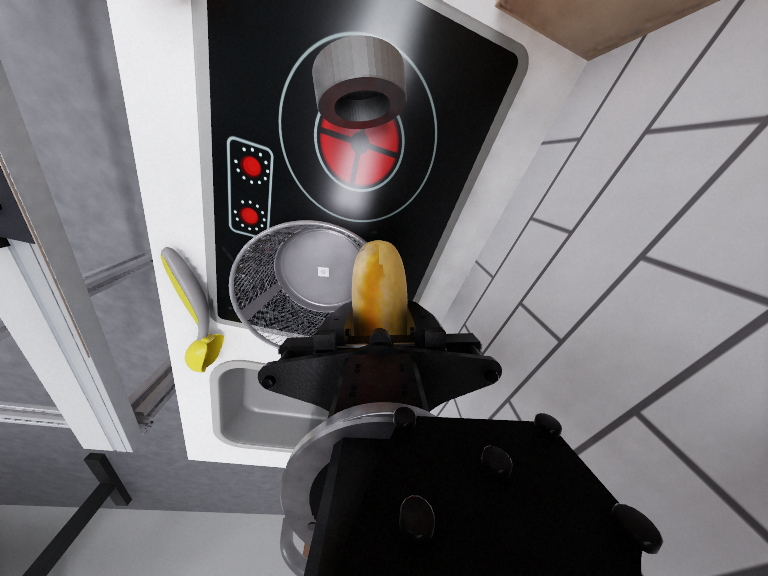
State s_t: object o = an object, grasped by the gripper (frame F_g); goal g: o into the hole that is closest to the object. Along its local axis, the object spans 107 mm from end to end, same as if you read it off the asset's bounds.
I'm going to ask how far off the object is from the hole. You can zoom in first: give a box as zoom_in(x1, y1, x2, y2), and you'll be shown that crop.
zoom_in(190, 10, 550, 370)
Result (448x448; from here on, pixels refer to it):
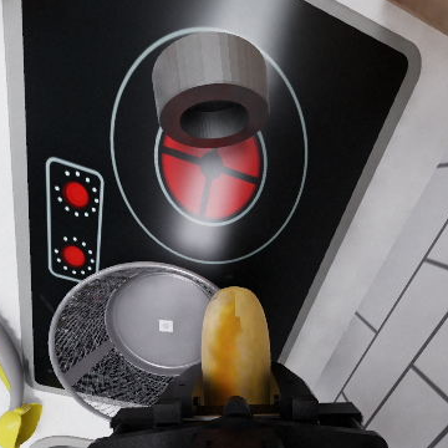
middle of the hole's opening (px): [214, 121]
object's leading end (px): [233, 286]
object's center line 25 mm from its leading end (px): [235, 335]
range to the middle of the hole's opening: 15.1 cm
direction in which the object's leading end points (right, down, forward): [-0.03, -0.98, -0.21]
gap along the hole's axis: 68.4 mm
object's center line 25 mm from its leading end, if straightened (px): [239, 335]
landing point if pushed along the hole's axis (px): [216, 131]
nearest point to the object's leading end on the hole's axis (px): [233, 286]

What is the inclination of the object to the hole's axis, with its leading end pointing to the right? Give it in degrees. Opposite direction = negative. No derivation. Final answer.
4.5

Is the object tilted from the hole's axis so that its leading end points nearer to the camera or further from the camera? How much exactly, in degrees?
further, 0.5 deg

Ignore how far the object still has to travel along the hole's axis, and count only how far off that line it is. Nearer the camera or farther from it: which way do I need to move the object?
Nearer the camera.
